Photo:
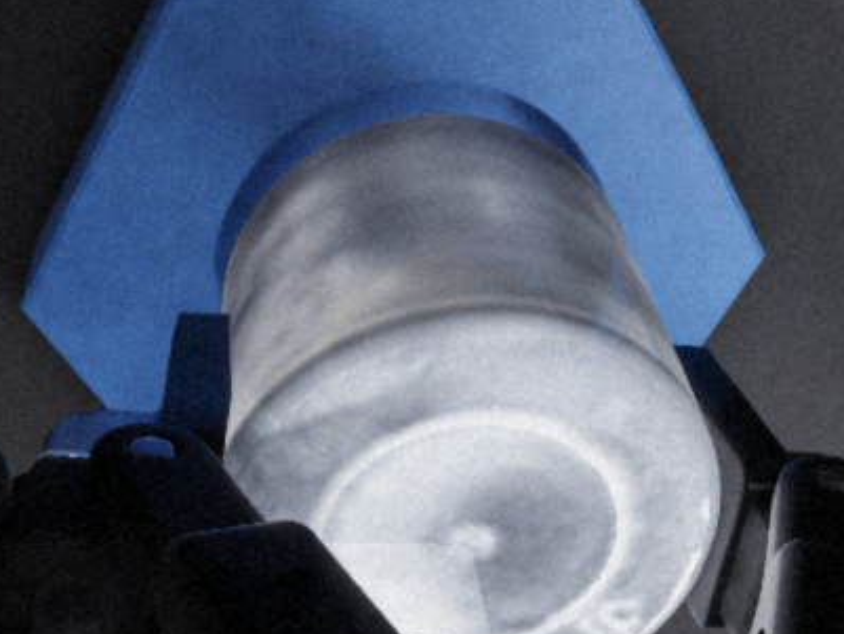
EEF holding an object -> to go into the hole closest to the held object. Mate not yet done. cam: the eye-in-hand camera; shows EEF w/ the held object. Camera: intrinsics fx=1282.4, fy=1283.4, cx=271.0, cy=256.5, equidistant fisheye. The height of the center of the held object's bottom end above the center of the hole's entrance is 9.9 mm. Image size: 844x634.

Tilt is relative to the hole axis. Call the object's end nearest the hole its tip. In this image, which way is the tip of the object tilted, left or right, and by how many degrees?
Right, 4 degrees
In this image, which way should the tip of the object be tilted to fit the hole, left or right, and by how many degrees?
Left, 4 degrees
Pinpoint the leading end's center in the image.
(418,316)
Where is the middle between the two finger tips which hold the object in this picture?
(432,381)
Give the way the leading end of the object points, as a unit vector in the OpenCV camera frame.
[0.01, -0.49, 0.87]
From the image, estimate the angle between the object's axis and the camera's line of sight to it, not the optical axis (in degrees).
32 deg
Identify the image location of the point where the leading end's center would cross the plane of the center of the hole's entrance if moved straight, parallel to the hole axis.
(408,283)
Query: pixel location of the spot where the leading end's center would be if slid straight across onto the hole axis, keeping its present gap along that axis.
(415,317)
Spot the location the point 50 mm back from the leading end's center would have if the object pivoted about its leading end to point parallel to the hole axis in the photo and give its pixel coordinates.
(481,545)
